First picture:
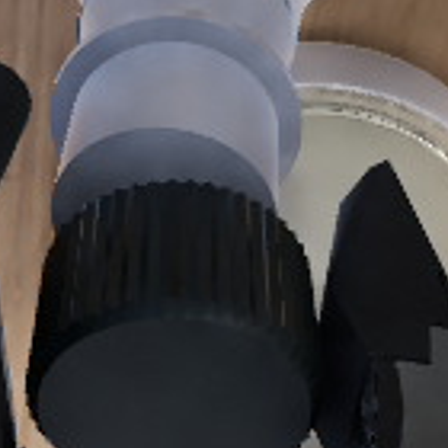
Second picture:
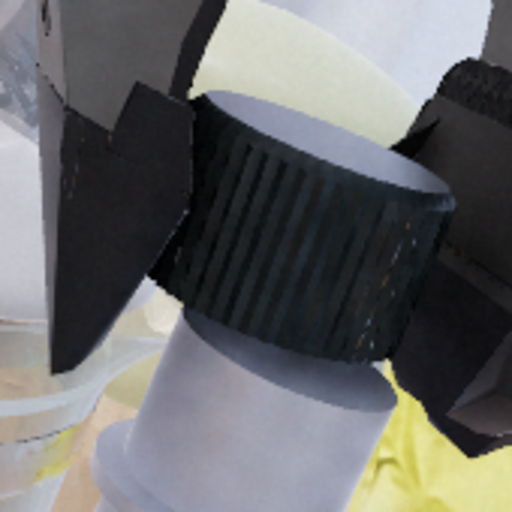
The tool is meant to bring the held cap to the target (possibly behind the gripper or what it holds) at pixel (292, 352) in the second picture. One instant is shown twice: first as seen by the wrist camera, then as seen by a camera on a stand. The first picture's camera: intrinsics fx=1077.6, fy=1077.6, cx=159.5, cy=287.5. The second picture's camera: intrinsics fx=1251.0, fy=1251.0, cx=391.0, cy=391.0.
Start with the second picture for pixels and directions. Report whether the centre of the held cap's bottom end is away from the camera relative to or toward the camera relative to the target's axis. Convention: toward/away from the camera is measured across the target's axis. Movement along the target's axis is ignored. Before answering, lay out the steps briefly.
The second picture: leading end at (269, 300), target at (292, 352)
The first picture: leading end at (176, 284), target at (163, 221)
Let g be the gap along the axis, d the offset away from the second picture's camera, and s the offset to the right in the second picture
s ≈ -4.7 mm
In the second picture it looks 4.3 mm out along the axis: 0.96 g + 0.28 d = 4.3
In the first picture it looks 7.1 mm out along the axis: 0.64 g + 0.72 d - 0.26 s = 7.1
Solving: g = 2.8 mm, d = 5.6 mm
=> away
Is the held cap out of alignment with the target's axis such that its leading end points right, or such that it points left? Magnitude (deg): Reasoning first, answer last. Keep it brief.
Leading end at (269, 300)
10 mm back along its center line: (299, 220)
If it were straight, that would be at (304, 221)
The difference has a component of 4.7 px left
At about 8.99 px/mm, that's 4.7 / 8.99 = 0.5 mm
Its rear end leans asin(0.5 / 10) = 3° that way, so its leading end points right
=> right, 3 degrees
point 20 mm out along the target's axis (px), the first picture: (147, 348)
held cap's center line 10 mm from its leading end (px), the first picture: (175, 347)
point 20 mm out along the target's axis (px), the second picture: (366, 188)
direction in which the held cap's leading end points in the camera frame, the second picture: [-0.37, 0.88, 0.30]
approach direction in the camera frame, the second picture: [-0.42, 0.86, 0.27]
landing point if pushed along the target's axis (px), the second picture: (259, 322)
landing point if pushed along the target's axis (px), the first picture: (178, 268)
